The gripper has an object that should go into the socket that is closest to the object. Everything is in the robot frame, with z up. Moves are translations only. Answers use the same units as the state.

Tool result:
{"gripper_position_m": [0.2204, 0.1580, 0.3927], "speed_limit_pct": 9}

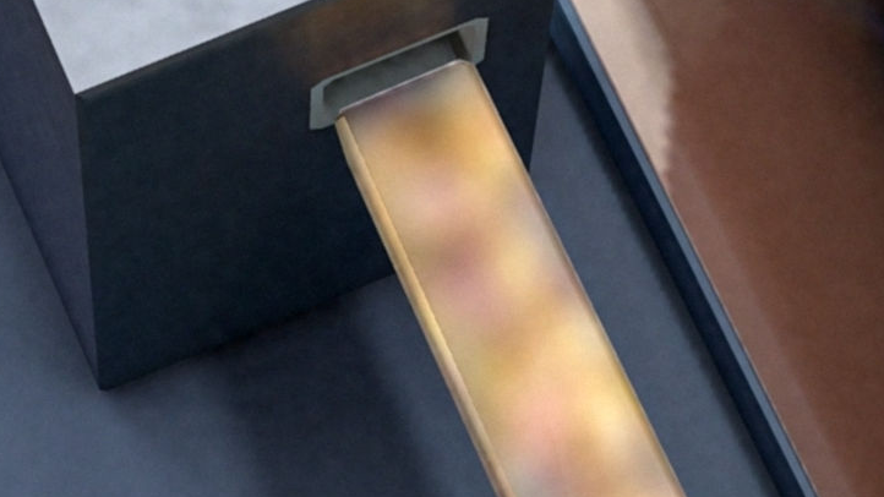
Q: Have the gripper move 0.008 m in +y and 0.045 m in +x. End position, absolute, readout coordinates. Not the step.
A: [0.2654, 0.1660, 0.3927]
